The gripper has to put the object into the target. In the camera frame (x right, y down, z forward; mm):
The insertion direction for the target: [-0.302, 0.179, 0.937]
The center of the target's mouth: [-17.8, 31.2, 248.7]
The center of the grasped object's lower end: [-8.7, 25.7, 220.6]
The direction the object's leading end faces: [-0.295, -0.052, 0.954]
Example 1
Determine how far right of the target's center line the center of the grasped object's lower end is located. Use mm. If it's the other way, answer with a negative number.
0.1
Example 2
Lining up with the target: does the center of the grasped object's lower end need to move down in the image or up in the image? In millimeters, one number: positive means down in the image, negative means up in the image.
0.2
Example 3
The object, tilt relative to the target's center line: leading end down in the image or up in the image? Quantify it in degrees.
up, 13 degrees
